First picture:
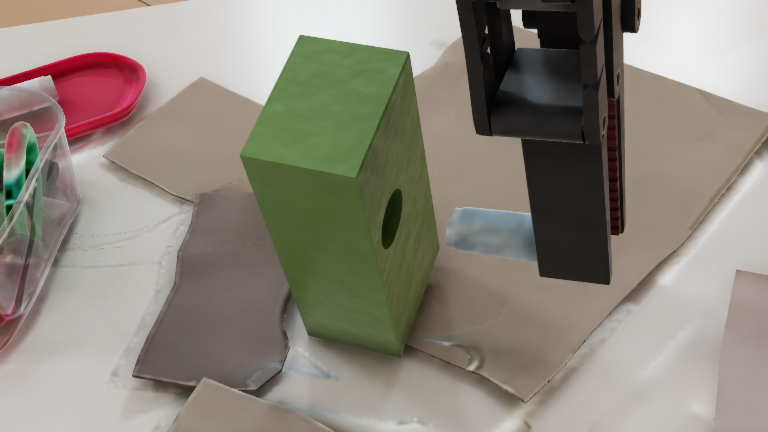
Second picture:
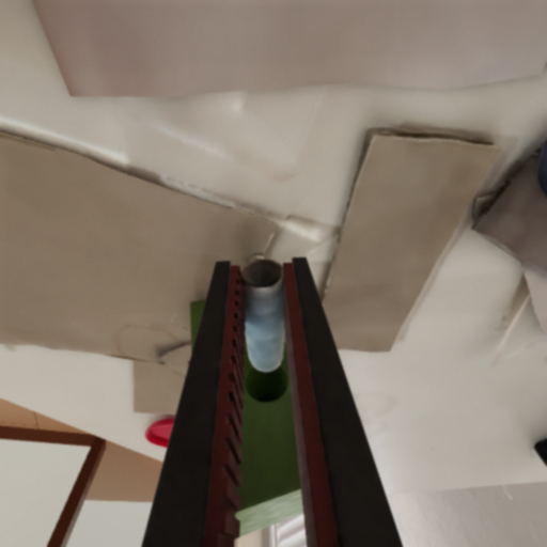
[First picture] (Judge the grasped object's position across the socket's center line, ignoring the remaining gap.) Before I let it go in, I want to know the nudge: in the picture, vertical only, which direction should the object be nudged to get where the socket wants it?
Down

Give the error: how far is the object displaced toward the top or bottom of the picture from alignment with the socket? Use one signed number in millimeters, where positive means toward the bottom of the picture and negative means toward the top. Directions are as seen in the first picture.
-1 mm

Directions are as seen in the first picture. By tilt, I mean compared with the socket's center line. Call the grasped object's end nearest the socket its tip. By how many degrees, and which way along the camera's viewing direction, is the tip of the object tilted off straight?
4.6° away from the camera

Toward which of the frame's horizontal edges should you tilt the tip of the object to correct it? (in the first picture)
Toward the top edge

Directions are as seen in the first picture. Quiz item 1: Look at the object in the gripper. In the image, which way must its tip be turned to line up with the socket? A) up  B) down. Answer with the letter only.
A

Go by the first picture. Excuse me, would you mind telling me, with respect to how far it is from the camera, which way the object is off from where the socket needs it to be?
Too near the camera
